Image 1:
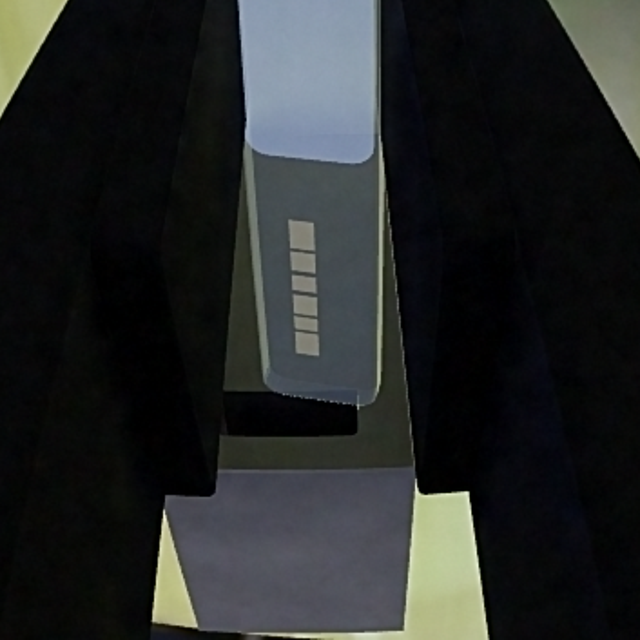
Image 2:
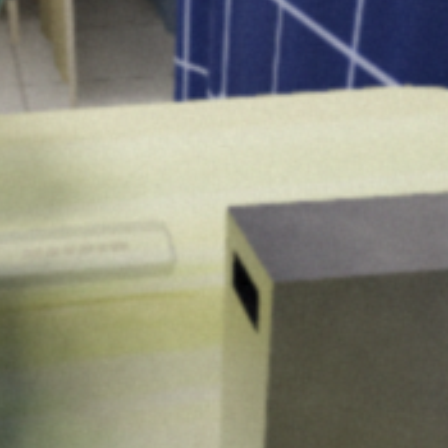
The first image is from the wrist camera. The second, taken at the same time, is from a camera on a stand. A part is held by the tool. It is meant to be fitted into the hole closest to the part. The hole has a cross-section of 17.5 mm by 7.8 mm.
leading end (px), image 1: (322, 392)
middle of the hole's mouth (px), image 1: (287, 413)
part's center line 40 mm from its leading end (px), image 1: (310, 76)
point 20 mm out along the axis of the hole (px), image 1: (278, 299)
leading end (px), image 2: (171, 245)
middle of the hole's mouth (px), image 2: (245, 289)
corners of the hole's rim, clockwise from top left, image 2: (233, 247), (259, 293), (257, 334), (232, 286)
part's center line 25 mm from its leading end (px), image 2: (24, 257)
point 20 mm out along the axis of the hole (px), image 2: (129, 298)
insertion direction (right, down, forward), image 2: [0.99, -0.07, 0.12]
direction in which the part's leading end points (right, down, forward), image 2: [0.99, -0.08, 0.11]
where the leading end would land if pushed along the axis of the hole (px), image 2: (239, 240)
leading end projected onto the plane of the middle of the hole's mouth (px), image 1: (324, 456)

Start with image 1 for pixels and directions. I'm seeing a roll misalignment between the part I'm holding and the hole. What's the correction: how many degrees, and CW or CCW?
13° CCW

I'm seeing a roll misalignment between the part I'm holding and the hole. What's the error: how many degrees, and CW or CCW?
13° CW

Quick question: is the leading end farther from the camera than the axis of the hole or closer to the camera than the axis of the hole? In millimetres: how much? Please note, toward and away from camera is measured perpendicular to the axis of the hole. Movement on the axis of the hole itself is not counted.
closer, 7.5 mm

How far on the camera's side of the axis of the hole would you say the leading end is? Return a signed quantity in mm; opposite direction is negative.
+7.5

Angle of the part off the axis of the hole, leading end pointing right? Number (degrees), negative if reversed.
0

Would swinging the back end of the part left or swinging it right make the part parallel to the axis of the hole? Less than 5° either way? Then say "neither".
neither

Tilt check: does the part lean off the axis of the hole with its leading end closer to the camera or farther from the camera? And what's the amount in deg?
closer, 1°

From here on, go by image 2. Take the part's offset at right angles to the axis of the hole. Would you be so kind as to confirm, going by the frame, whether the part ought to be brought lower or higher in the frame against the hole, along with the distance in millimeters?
Lower, 8.5 mm

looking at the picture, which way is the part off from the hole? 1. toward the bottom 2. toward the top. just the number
2
